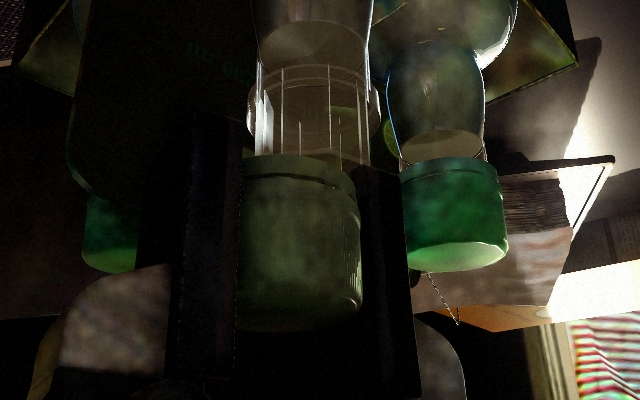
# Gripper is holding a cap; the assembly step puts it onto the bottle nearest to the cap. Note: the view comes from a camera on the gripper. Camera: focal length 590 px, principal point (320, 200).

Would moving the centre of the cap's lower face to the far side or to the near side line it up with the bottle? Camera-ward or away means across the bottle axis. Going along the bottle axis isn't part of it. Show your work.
Leading end at (279, 193), bottle at (314, 176)
Gap along the axis ≈ 4.9 mm
Pushed straight on, it lands at (279, 167)
Its miss has a component of 9.1 px to the near side
Scale that way ≈ 2.59 px/mm
Offset = 9.1 / 2.59 = 3.5 mm
Answer: Far side

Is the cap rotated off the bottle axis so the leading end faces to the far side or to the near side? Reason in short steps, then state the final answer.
Leading end at (279, 193)
20 mm back along its center line: (278, 312)
If it were straight, that would be at (277, 315)
The difference has a component of 2.1 px to the near side
At about 1.49 px/mm, that's 2.1 / 1.49 = 1.4 mm
Its rear end leans asin(1.4 / 20) = 4° that way, so its leading end points to the far side
Answer: Far side

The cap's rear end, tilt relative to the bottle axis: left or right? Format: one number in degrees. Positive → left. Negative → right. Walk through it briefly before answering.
Leading end at (279, 193)
20 mm back along its center line: (278, 312)
If it were straight, that would be at (277, 315)
The difference has a component of 1.2 px right
At about 6.7 px/mm, that's 1.2 / 6.7 = 0.2 mm
Its rear end leans asin(0.2 / 20) = 1° that way, so its leading end points left
Answer: -1
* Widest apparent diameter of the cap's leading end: 154 px
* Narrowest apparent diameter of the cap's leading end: 72 px
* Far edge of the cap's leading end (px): (281, 225)
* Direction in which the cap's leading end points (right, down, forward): [-0.03, -0.89, 0.46]
